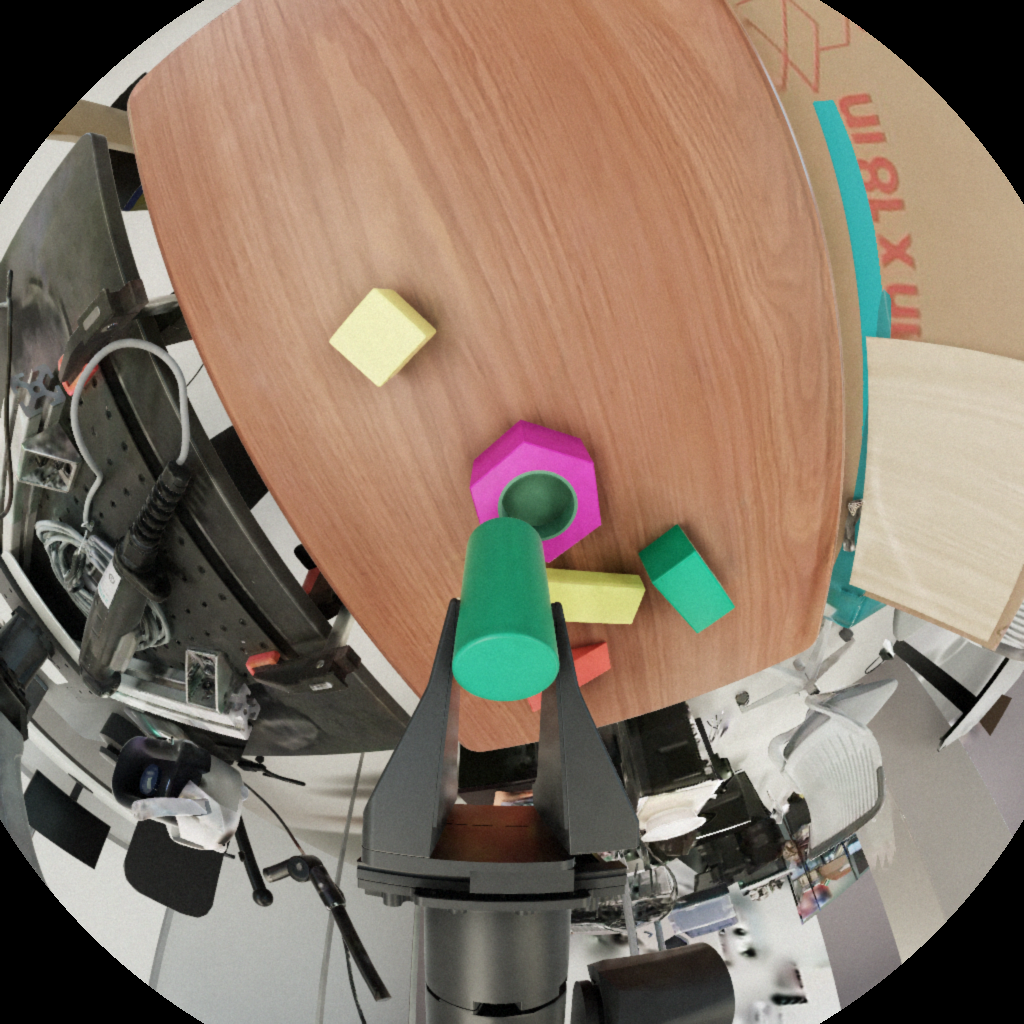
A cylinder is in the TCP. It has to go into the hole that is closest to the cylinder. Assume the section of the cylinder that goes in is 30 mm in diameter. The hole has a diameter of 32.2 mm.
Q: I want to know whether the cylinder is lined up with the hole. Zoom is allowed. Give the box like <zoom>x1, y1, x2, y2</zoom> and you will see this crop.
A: <zoom>330, 420, 670, 760</zoom>
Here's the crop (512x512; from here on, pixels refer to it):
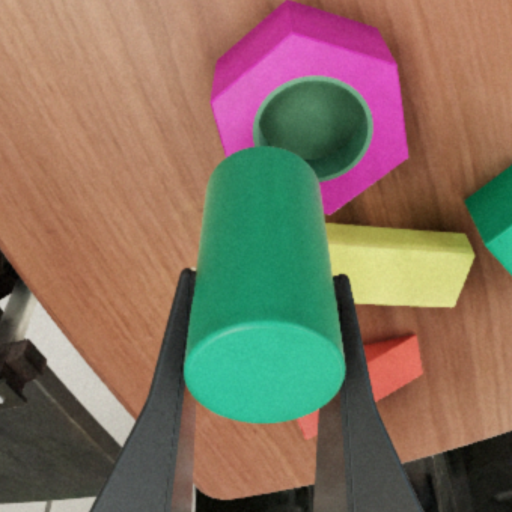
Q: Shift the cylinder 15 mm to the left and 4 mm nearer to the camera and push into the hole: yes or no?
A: No. That move goes the wrong way. Shift the cylinder 15 mm to the right and 4 mm nearer to the camera. Then push it straight in.
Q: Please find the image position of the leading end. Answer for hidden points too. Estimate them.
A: (263, 194)
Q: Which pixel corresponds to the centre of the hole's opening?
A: (313, 131)
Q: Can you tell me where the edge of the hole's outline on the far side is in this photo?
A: (316, 178)
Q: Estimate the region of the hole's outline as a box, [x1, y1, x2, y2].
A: [257, 80, 367, 178]
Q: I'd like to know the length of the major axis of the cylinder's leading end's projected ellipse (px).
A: 114
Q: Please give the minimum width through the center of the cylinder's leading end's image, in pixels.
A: 95
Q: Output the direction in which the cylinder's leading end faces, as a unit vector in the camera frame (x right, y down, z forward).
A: [-0.02, -0.47, 0.88]
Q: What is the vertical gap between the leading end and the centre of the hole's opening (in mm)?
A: 24
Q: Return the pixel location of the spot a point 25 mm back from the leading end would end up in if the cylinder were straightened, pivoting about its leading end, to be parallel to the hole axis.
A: (264, 256)
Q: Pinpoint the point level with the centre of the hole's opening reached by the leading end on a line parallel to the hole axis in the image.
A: (262, 149)
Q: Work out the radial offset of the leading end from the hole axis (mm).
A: 16
